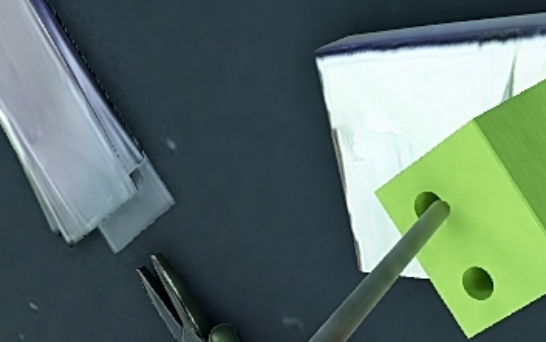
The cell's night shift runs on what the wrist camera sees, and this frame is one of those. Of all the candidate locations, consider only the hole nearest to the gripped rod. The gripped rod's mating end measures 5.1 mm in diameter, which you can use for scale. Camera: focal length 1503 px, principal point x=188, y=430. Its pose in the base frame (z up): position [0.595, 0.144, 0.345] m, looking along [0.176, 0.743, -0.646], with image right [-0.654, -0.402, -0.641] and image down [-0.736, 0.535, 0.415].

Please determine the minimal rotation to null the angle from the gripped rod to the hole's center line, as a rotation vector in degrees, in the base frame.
[-21, 11, 0]
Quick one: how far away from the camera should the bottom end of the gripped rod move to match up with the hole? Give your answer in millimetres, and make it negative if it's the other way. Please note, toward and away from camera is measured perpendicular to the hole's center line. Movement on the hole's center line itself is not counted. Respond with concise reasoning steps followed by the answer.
Leading end at x=440, y=209, hole at x=429, y=209
Gap along the axis ≈ 3.0 mm
Pushed straight in, it lands at x=447, y=206
Its miss has a component of 16.6 px nearer to the camera
Scale that way ≈ 3.27 px/mm
Offset = 16.6 / 3.27 = 5.1 mm
So: +5.1
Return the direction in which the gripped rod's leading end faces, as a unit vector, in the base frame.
[0.19, 0.36, -0.91]
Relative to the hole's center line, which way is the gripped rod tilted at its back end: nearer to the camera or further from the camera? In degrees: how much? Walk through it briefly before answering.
Leading end at x=440, y=209
50 mm back along its center line: x=402, y=255
If it were straight, that would be at x=322, y=281
The difference has a component of 68.7 px nearer to the camera
At about 3.46 px/mm, that's 68.7 / 3.46 = 19.9 mm
Its back end leans asin(19.9 / 50) = 23° that way, so its leading end points further from the camera
So: nearer, 23 deg
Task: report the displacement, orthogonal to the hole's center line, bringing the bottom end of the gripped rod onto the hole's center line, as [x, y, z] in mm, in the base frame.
[2.9, 4.4, 0.0]
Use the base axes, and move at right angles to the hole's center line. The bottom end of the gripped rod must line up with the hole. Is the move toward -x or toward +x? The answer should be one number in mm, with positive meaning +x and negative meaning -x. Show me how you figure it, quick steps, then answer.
Move toward the bottom of the picture ≈ -1.6 mm, along [-0.96, 0.28, 0.00]
Move further from the camera ≈ 5.1 mm, along [0.28, 0.96, 0.00]
x: -1.6 × -0.96 + 5.1 × 0.28 = 3.0 mm
So: +3.0
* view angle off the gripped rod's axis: 15 deg
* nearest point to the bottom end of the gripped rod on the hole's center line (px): x=423, y=213
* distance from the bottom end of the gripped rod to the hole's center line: 5.3 mm
